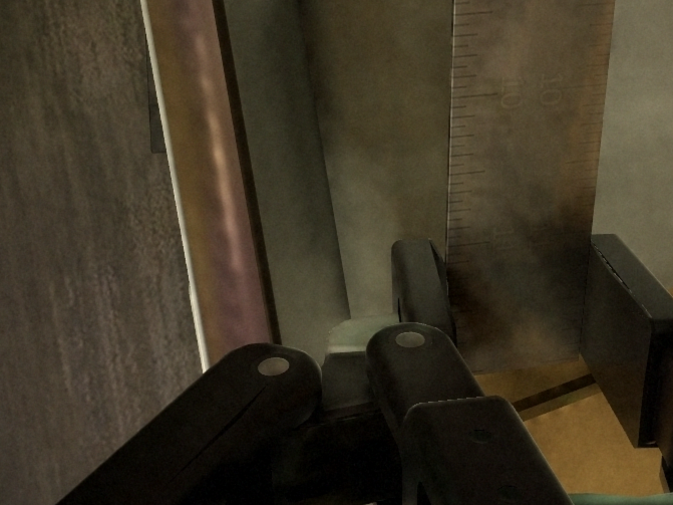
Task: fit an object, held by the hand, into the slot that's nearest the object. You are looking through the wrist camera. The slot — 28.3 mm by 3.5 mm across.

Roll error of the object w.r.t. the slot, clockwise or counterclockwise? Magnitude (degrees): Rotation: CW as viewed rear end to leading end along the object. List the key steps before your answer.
Across its leading end, its midline runs from [442, 378] to [577, 360]
Matched to the slot, that would run from [442, 378] to [577, 360]
So it's rolled about 0°
=> 0 degrees
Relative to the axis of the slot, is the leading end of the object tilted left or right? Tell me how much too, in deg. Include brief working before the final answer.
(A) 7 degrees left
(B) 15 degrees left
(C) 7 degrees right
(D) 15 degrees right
Leading end at [510, 369]
50 mm back along its center line: [528, 100]
If it were straight, that would be at [443, 113]
The difference has a component of 85.3 px right
At about 6.44 px/mm, that's 85.3 / 6.44 = 13.2 mm
Its rear end leans asin(13.2 / 50) = 15° that way, so its leading end points left
=> B
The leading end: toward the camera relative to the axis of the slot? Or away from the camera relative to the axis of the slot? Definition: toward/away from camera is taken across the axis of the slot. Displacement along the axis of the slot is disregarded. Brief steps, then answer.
Leading end at [510, 369], slot at [566, 388]
Gap along the axis ≈ 11.7 mm
Pushed straight in, it lands at [523, 420]
Its miss has a component of 23.5 px toward the camera
Scale that way ≈ 3.17 px/mm
Offset = 23.5 / 3.17 = 7.4 mm
=> Toward
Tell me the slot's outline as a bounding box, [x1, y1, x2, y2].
[494, 358, 638, 418]
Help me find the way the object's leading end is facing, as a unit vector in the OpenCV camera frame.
[0.04, 0.91, 0.42]
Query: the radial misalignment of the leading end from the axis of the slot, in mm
11.7 mm
